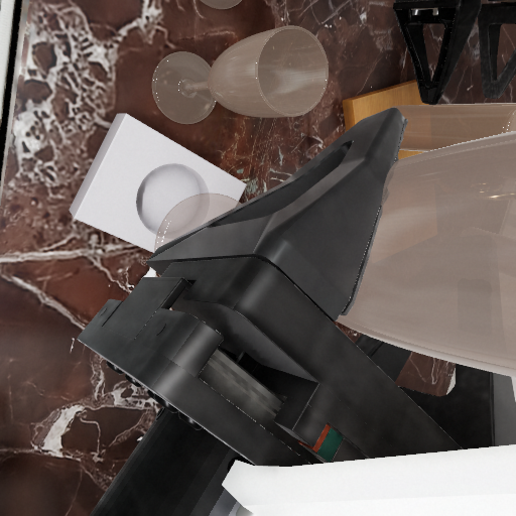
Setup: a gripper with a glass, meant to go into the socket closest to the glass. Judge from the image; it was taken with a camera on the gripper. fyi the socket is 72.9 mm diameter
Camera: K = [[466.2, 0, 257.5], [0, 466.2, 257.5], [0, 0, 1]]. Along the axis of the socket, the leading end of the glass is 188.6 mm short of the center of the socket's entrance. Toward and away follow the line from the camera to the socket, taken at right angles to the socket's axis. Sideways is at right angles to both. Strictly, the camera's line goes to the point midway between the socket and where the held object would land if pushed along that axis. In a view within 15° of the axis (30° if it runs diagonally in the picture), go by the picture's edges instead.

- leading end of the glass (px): (211, 251)
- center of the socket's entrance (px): (174, 201)
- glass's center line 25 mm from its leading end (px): (228, 251)
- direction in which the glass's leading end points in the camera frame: [-0.45, -0.02, 0.89]
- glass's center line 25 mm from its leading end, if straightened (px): (228, 263)
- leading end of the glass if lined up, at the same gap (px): (263, 250)
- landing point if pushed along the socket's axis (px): (138, 201)
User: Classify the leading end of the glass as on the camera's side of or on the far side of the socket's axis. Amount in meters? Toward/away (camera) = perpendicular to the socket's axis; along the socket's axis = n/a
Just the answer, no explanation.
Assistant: 0.030 m to the camera's side
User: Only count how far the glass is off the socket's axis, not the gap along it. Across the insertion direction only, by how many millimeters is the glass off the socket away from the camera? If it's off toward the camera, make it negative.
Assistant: -30 mm
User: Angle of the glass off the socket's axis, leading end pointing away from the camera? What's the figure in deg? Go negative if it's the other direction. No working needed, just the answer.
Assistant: 8
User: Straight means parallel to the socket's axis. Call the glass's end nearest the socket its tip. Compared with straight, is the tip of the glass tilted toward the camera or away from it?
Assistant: The tip is tilted 8° away from the camera.
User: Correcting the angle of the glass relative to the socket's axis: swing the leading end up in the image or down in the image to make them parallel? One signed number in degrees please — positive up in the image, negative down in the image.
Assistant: 12
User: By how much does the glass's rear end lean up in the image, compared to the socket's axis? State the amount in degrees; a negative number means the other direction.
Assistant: 12
